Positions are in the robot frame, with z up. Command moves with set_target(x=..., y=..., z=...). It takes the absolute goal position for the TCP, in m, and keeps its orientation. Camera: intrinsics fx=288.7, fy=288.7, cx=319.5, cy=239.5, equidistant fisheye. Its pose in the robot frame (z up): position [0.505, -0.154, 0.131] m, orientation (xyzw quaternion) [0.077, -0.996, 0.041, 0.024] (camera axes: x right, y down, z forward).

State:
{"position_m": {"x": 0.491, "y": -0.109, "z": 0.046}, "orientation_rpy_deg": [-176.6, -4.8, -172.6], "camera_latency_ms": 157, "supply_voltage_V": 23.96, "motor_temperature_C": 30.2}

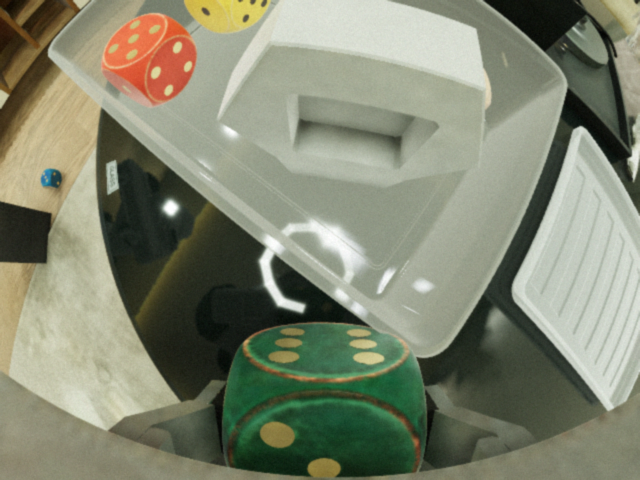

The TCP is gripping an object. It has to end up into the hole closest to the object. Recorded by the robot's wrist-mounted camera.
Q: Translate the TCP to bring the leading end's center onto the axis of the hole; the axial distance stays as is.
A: set_target(x=0.489, y=-0.109, z=0.020)
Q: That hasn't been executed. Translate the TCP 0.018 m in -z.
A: set_target(x=0.491, y=-0.109, z=0.028)
